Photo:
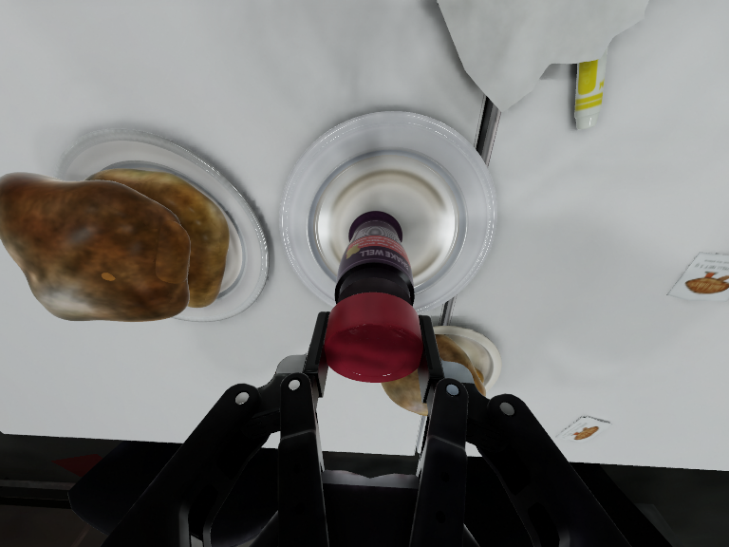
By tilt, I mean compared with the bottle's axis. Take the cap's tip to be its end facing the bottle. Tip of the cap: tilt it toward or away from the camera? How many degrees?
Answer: Away, 9°
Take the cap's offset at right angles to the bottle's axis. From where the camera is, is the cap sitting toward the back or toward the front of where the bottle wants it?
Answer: back
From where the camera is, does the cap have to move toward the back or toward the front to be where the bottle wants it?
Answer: front
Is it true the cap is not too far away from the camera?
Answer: No
